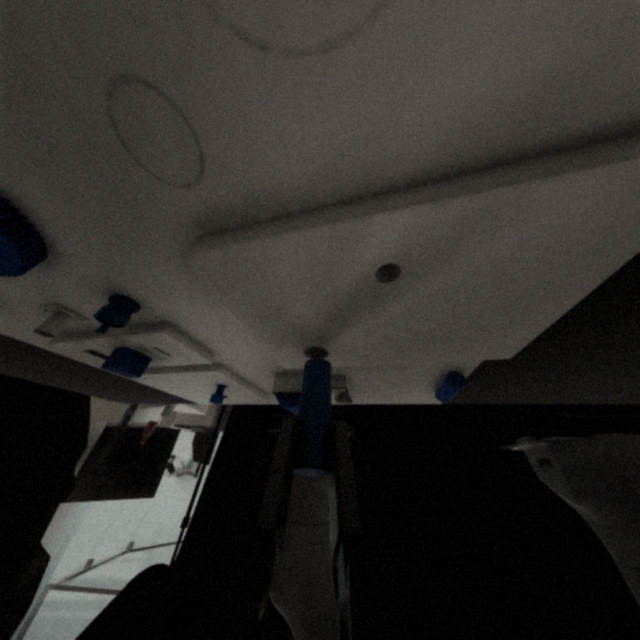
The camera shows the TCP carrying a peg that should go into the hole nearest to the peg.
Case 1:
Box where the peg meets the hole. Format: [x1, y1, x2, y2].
[210, 290, 390, 470]
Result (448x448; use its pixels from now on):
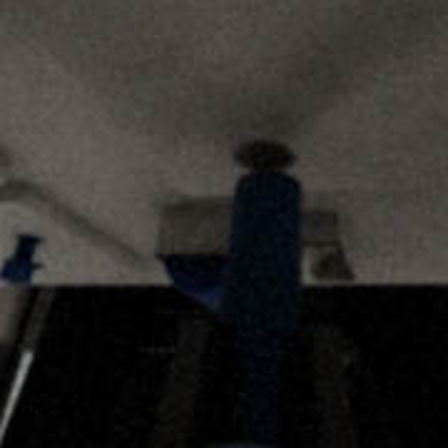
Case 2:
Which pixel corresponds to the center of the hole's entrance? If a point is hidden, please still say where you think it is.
[263, 157]
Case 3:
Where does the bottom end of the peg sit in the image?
[268, 188]
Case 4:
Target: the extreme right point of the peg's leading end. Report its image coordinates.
[302, 190]
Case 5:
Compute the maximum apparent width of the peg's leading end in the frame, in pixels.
68
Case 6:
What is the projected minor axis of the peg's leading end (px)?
39
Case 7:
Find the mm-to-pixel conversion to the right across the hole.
3.8
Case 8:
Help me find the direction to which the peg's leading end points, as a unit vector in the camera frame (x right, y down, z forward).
[0.04, -0.67, 0.74]
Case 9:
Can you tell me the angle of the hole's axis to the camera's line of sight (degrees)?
63
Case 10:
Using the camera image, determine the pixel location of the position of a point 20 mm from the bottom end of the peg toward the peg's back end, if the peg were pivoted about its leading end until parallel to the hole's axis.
[262, 277]
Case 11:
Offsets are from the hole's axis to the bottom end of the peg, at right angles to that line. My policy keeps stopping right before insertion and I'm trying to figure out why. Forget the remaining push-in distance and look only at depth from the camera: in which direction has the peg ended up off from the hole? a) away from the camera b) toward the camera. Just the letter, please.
b
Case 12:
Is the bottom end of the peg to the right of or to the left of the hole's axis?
Right
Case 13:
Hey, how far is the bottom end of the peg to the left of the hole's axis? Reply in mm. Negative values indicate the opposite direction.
-1.8
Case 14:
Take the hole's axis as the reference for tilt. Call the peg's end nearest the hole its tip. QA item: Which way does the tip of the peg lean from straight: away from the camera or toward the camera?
The tip leans 11° away from the camera.
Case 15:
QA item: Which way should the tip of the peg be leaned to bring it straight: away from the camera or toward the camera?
The tip should be leaned 11° toward the camera.
